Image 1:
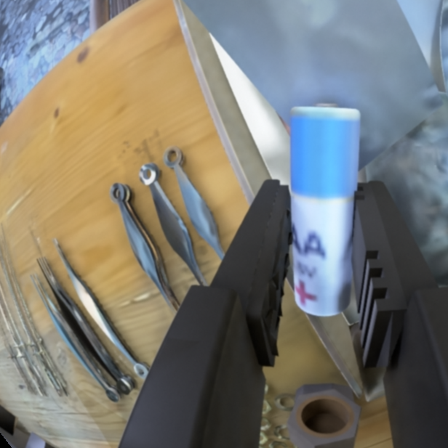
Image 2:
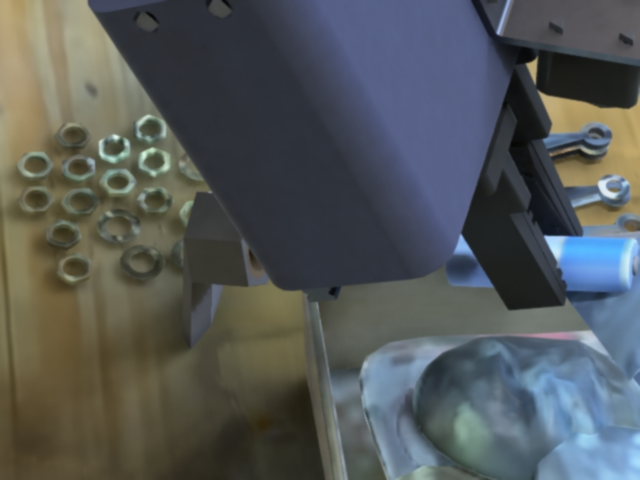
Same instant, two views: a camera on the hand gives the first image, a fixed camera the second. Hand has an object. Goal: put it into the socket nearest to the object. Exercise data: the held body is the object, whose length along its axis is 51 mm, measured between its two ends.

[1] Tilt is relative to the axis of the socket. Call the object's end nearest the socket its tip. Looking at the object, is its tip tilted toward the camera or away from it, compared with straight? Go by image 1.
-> away

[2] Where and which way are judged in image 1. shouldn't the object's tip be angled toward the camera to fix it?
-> yes

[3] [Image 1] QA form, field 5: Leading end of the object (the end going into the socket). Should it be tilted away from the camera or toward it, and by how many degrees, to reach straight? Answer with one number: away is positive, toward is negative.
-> -3°

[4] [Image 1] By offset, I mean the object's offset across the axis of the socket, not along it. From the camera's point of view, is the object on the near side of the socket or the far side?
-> The far side.
